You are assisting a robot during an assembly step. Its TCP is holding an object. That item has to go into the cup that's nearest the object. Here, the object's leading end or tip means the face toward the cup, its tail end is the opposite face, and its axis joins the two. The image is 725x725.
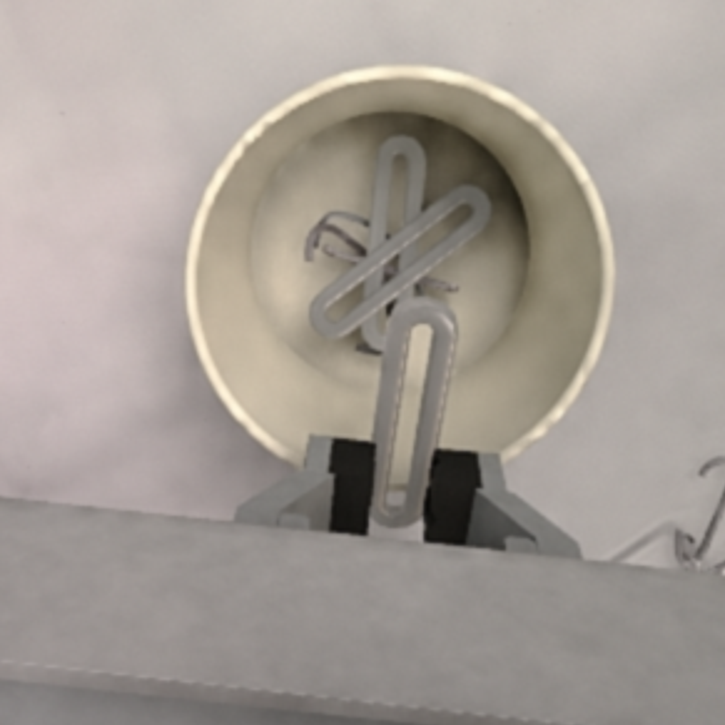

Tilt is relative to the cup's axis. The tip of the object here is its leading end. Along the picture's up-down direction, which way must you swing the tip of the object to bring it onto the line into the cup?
Downward
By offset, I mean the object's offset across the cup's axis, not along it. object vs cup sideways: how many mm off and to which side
2.3 mm, right
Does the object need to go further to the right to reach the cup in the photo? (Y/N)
N
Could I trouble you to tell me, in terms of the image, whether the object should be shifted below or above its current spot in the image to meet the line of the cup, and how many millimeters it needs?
Above, 24.0 mm
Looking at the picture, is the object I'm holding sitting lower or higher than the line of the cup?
lower
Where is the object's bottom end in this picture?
[407, 416]
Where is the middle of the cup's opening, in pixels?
[396, 292]
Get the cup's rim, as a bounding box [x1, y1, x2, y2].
[196, 78, 603, 481]
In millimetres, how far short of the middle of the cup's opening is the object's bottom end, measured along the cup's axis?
Unclear from nearly end-on: roughly 12 to 34 mm. A look from the side would help.
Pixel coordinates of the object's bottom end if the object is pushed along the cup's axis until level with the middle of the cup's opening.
[404, 396]
